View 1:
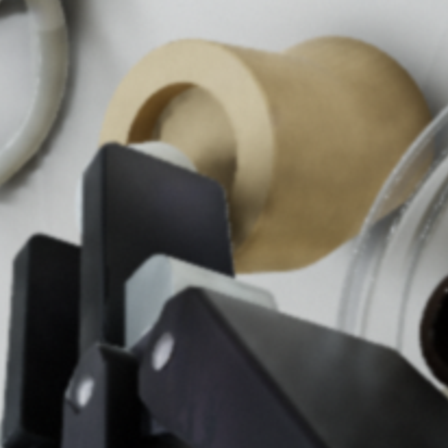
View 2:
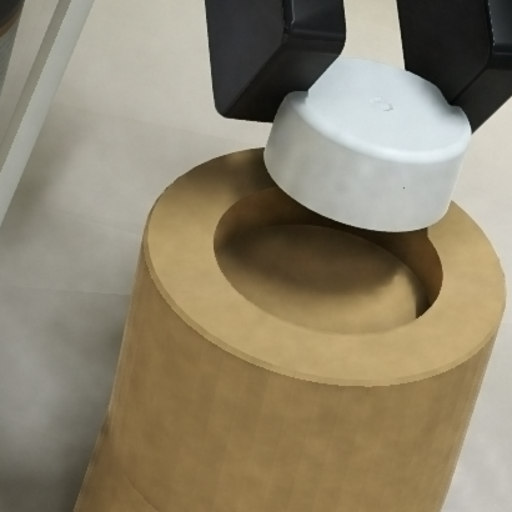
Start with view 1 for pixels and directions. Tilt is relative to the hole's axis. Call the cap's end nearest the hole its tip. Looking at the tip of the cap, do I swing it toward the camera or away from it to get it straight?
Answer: Away
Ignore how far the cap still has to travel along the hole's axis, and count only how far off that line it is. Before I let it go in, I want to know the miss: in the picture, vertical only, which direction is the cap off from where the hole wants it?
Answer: Down
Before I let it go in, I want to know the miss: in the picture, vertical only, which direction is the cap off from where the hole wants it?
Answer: Down
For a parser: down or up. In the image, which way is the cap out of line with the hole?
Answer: down
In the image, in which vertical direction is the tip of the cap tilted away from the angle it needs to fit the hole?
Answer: Up
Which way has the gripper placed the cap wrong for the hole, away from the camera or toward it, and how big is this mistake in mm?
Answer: Toward the camera, 1 mm.
